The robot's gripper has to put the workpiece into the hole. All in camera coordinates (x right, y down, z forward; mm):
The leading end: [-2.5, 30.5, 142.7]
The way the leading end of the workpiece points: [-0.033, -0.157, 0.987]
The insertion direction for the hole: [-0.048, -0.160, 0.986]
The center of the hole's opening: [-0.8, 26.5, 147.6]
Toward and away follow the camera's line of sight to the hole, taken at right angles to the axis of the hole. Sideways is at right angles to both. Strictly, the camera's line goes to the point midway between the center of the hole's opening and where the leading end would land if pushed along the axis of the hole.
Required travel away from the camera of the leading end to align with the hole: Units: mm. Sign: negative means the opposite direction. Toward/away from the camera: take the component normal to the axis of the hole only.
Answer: -3
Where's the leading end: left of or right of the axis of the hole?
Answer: left
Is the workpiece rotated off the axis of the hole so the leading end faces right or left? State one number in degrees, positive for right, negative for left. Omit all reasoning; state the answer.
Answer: +1
